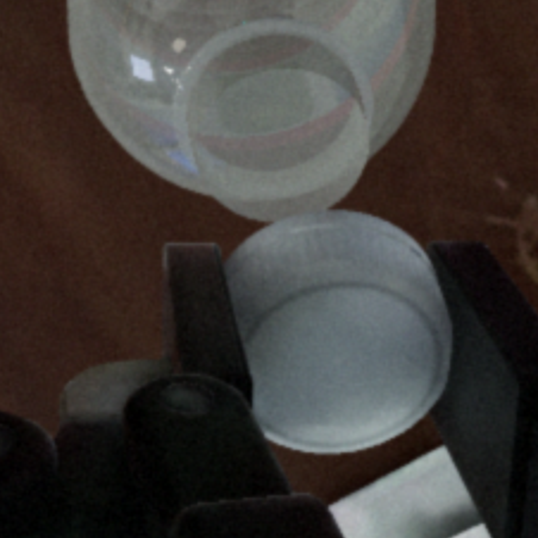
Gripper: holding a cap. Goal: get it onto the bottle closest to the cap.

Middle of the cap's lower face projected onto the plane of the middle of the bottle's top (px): (295, 195)
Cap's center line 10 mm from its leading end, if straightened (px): (335, 356)
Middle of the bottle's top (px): (282, 147)
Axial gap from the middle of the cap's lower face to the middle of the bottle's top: 27.3 mm
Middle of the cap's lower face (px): (322, 307)
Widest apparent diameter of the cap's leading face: 232 px
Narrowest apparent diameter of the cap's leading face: 187 px
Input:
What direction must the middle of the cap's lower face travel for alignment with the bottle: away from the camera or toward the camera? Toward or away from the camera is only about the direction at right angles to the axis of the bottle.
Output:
Toward
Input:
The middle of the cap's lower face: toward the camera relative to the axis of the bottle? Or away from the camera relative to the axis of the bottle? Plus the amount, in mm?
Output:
Away, 8.1 mm
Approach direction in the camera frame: [-0.01, -0.42, 0.91]
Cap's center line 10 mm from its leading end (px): (336, 357)
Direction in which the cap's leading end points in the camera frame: [-0.03, -0.44, 0.90]
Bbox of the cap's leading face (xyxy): [207, 208, 438, 398]
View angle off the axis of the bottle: 29°
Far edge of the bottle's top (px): (300, 221)
